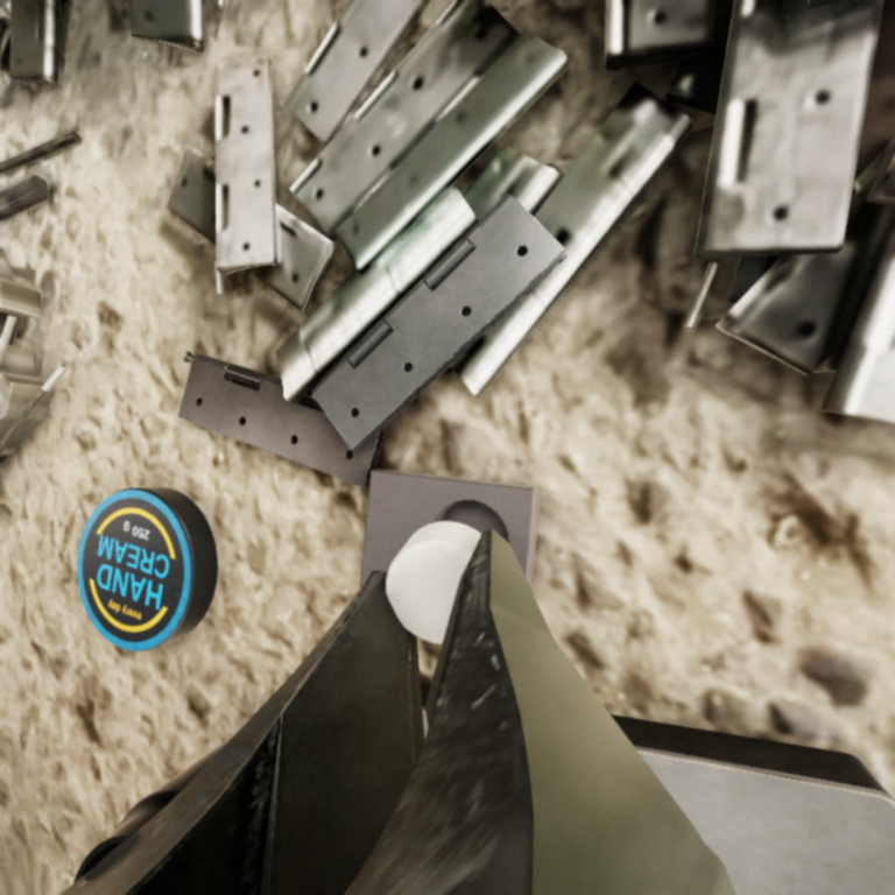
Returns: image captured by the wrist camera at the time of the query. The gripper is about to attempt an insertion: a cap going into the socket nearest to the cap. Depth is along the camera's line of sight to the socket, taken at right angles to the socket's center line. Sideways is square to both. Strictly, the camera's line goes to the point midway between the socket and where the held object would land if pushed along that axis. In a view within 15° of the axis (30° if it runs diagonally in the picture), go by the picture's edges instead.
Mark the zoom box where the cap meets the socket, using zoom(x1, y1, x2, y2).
zoom(370, 470, 630, 730)
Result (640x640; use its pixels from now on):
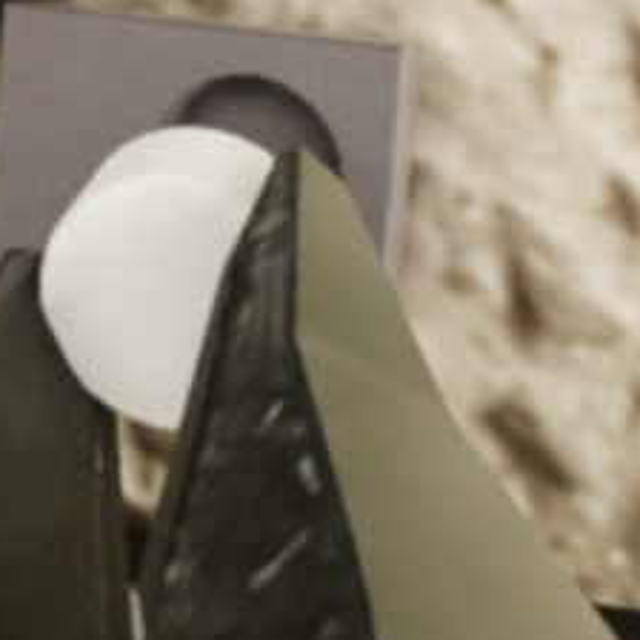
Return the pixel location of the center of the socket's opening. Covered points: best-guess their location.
(241, 175)
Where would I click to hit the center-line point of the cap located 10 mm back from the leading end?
(180, 285)
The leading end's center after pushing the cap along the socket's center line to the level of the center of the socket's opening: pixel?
(297, 180)
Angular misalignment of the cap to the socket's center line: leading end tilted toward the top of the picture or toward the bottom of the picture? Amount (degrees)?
up, 15 degrees
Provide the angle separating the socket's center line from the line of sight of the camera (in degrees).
19 degrees
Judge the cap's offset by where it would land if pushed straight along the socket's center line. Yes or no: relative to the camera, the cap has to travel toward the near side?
No
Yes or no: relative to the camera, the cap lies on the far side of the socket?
No
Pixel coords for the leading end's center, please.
(200, 243)
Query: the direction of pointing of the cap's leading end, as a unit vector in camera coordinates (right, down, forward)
[0.22, -0.21, 0.95]
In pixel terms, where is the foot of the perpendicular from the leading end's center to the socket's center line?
(128, 236)
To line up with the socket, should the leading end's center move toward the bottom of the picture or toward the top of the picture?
up
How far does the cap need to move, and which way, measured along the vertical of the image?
5.0 mm toward the top
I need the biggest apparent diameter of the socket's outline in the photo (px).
207 px
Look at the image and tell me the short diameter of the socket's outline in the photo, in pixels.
190 px
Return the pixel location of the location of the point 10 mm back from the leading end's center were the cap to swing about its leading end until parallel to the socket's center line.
(170, 262)
